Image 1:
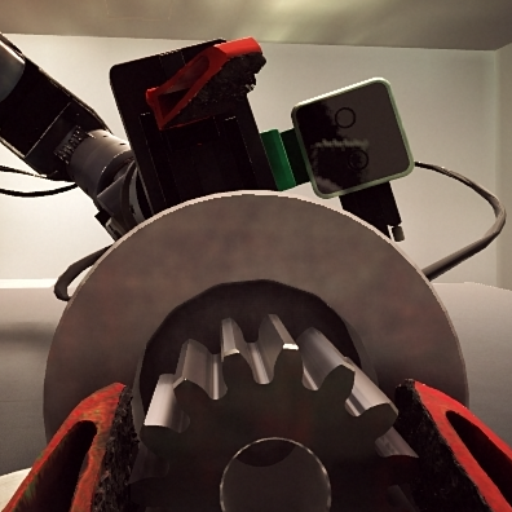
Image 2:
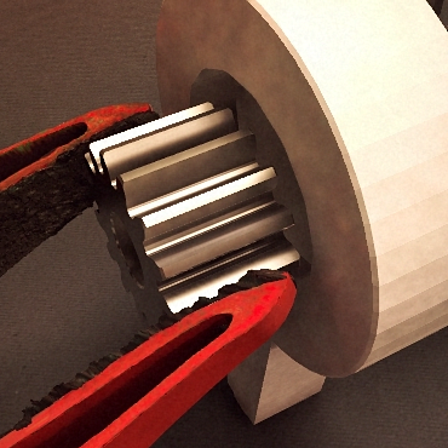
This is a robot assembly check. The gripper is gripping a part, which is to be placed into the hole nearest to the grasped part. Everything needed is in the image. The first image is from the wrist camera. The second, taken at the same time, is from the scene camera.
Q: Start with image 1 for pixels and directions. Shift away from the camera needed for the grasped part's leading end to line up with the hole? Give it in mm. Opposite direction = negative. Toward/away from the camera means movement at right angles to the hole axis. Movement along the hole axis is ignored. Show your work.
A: Image 1: leading end at (259, 425), hole at (254, 403)
Image 2: leading end at (242, 203), hole at (244, 186)
Let g be the gap along the axis, d the offset away from image 1's camera, and s the offset to the right in image 1
s ≈ 0.0 mm
In image 1 it looks 3.9 mm out along the axis: 0.34 g + 0.94 d = 3.9
In image 2 it looks 1.5 mm out along the axis: 0.93 g + 0.22 d - 0.28 s = 1.5
Solving: g = 0.7 mm, d = 3.9 mm
Answer: -3.9
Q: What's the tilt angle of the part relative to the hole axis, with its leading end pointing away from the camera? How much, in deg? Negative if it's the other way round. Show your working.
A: Leading end at (259, 425)
20 mm back along its center line: (271, 476)
If it were straight, that would be at (271, 478)
The difference has a component of 1.9 px closer to the camera
At about 6.63 px/mm, that's 1.9 / 6.63 = 0.3 mm
Its tail end leans asin(0.3 / 20) = 1° that way, so its leading end points farther from the camera
Answer: 1
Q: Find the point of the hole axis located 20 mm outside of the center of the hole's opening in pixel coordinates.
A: (265, 450)
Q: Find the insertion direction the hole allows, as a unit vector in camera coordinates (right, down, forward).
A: [0.02, 0.02, 1.00]
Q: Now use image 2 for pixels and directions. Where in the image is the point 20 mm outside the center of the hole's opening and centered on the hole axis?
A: (152, 224)
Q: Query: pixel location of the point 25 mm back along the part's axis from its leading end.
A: (128, 249)
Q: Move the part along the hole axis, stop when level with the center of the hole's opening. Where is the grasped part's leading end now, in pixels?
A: (246, 202)
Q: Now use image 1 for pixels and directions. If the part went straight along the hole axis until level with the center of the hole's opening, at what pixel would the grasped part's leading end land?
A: (259, 423)
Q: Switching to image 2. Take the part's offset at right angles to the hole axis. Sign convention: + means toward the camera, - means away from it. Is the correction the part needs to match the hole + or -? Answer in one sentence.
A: The correction is +.
